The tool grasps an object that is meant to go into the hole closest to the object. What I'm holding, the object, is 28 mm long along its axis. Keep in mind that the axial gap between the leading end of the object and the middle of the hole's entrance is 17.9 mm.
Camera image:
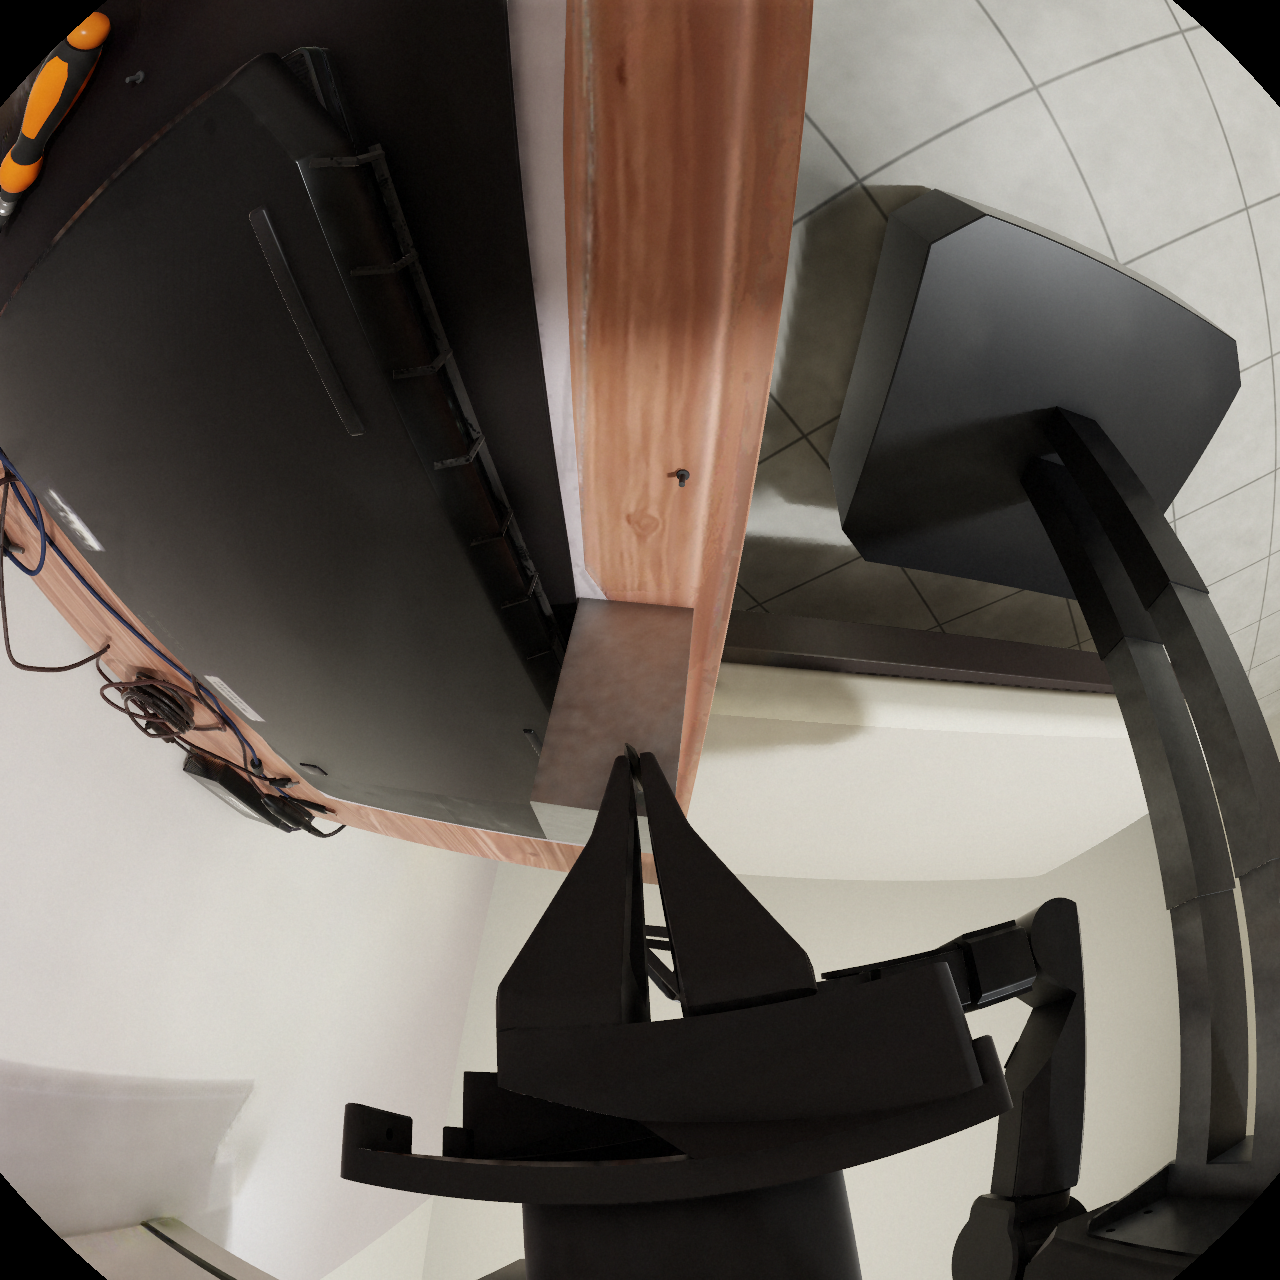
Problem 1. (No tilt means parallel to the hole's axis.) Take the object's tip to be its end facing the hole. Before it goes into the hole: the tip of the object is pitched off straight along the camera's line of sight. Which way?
Away from the lens
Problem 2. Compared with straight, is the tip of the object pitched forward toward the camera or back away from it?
The tip is pitched back away from the camera.
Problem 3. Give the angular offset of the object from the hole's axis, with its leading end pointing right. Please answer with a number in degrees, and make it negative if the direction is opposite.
10
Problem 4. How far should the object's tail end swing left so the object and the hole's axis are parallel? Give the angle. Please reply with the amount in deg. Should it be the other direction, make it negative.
-10
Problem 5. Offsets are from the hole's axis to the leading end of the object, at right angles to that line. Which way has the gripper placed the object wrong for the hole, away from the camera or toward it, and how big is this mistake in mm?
Toward the camera, 4 mm.
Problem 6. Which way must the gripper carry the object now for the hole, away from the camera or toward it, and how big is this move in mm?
Away from the camera, 4 mm.
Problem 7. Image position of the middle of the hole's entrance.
[645, 798]
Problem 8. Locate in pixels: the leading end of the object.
[646, 786]
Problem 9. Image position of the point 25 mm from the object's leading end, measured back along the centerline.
[628, 749]
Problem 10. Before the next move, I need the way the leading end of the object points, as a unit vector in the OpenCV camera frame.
[0.18, 0.58, 0.79]
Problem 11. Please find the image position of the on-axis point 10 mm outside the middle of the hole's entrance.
[645, 785]
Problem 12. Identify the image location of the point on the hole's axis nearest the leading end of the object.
[646, 774]
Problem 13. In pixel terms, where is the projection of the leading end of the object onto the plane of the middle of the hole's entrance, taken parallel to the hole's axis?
[645, 808]
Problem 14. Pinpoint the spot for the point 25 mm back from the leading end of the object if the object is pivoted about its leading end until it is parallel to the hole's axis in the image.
[647, 746]
